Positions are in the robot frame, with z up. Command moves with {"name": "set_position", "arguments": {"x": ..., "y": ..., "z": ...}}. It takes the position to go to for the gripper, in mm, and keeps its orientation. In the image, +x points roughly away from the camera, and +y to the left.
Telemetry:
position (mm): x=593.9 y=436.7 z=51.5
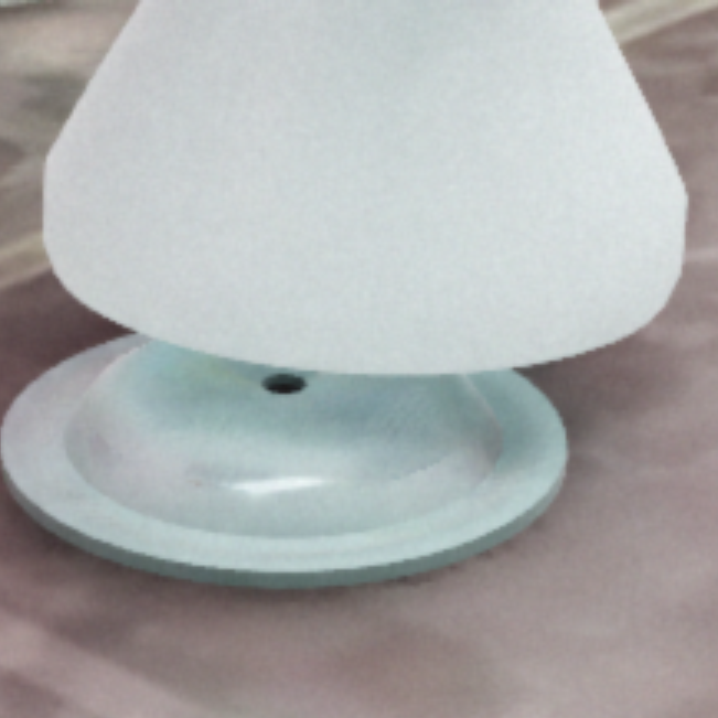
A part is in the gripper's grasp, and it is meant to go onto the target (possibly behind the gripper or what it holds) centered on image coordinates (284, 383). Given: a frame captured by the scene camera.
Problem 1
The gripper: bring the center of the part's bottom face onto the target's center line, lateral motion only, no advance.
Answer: {"name": "set_position", "arguments": {"x": 578.4, "y": 442.4, "z": 51.5}}

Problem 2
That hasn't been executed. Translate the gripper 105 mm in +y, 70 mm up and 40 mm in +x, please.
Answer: {"name": "set_position", "arguments": {"x": 633.9, "y": 541.7, "z": 121.5}}
